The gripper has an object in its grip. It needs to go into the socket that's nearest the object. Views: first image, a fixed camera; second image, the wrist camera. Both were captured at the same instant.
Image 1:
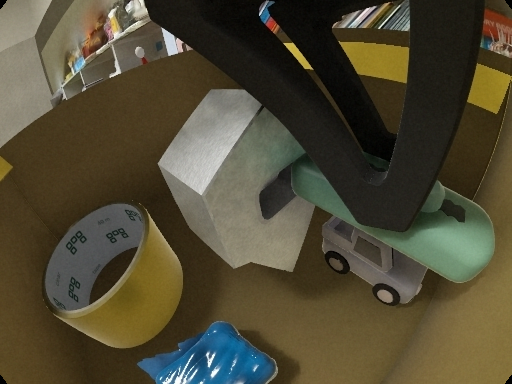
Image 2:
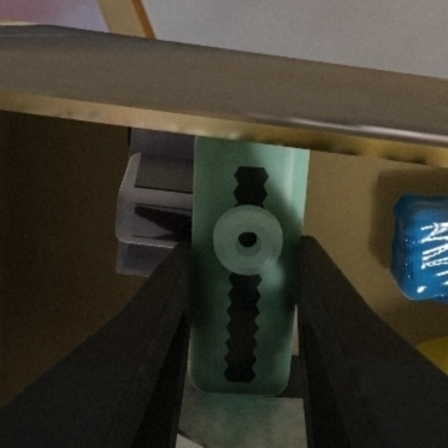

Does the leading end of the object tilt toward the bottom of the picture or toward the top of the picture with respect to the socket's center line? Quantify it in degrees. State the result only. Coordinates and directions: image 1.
3° up
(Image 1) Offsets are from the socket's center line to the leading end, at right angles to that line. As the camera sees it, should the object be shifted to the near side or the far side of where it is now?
the near side
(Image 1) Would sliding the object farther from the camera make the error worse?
Yes
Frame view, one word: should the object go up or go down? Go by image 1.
down
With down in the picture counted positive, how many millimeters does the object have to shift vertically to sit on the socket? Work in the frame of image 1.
10.7 mm
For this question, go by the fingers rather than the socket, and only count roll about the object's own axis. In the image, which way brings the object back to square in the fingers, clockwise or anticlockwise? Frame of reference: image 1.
clockwise
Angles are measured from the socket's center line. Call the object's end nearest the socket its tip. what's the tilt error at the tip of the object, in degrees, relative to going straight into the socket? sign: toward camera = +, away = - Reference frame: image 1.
+2°
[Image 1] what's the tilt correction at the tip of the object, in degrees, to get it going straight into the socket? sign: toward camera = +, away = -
-2°
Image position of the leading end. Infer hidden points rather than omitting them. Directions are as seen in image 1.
(305, 162)
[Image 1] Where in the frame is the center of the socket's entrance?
(285, 187)
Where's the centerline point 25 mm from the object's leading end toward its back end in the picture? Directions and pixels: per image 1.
(368, 190)
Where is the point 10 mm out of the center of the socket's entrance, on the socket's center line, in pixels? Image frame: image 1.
(309, 198)
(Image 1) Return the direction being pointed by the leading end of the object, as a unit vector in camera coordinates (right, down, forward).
[-0.70, -0.40, 0.59]
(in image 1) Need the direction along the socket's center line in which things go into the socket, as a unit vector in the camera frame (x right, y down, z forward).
[-0.70, -0.35, 0.62]
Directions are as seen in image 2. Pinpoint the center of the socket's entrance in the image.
(282, 375)
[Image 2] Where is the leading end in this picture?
(237, 382)
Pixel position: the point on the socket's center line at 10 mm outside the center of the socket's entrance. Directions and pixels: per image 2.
(285, 340)
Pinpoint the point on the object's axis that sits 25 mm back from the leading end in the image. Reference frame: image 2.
(243, 287)
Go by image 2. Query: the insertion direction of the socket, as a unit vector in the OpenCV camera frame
[-0.04, 0.97, 0.24]
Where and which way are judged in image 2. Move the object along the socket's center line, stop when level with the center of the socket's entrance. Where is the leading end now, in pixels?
(237, 384)
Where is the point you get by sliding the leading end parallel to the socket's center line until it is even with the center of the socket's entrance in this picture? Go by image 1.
(304, 162)
